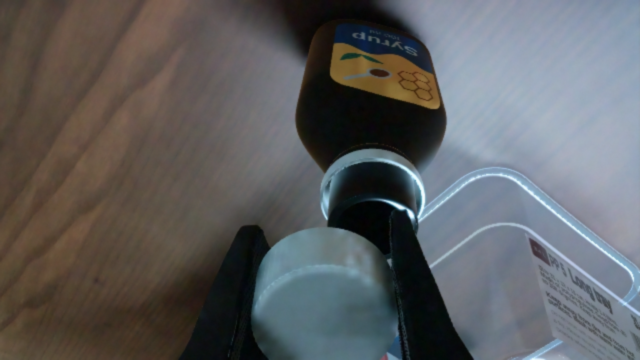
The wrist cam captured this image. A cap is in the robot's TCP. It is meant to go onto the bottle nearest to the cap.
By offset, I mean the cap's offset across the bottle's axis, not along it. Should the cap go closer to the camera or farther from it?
Farther
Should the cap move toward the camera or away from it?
away
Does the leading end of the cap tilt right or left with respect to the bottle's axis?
left
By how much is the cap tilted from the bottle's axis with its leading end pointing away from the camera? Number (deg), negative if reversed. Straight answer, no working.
+10
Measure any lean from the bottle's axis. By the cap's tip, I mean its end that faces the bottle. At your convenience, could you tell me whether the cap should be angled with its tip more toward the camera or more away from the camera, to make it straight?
Toward
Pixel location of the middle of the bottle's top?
x=372, y=229
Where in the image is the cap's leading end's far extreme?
x=325, y=340
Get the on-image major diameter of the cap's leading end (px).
137 px
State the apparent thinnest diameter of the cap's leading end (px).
113 px
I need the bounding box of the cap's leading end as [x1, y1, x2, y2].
[256, 227, 393, 339]
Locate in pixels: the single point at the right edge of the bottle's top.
x=419, y=231
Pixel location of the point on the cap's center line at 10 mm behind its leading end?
x=324, y=314
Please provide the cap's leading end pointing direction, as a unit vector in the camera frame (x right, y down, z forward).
[0.01, -0.43, 0.90]
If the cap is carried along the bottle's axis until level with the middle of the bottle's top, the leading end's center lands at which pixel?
x=330, y=205
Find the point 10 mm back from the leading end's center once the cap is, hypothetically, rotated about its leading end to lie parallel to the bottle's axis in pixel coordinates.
x=322, y=321
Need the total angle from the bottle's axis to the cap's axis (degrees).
11 degrees
